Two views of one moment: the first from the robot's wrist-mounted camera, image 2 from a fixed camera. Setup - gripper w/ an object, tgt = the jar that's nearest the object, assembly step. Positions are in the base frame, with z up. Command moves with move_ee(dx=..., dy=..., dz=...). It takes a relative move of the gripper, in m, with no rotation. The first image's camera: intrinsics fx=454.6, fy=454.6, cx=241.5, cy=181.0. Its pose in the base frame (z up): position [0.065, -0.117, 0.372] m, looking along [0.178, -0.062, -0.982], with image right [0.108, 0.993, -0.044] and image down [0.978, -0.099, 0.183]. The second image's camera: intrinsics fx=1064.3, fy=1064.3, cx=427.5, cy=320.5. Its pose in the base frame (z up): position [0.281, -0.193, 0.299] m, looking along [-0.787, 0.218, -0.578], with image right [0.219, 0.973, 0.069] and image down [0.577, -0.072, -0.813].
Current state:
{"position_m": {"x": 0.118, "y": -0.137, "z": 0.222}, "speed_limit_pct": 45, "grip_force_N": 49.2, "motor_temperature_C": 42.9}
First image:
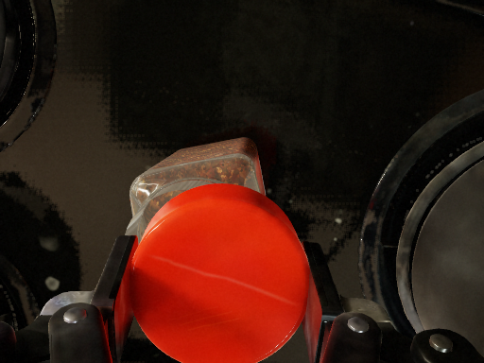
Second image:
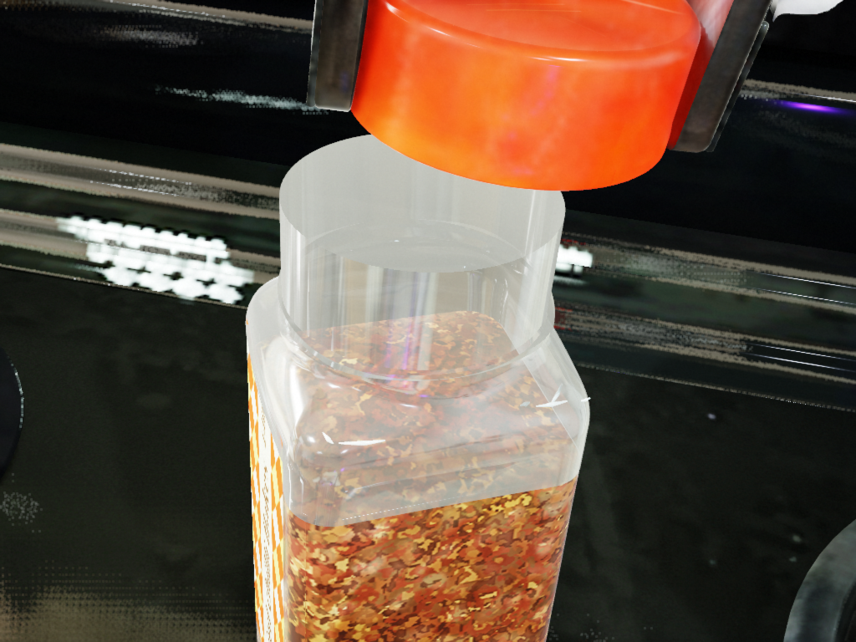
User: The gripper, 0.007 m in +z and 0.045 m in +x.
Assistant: move_ee(dx=0.045, dy=0.000, dz=0.007)
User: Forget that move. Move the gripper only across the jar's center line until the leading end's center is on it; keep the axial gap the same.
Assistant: move_ee(dx=0.001, dy=-0.014, dz=0.000)
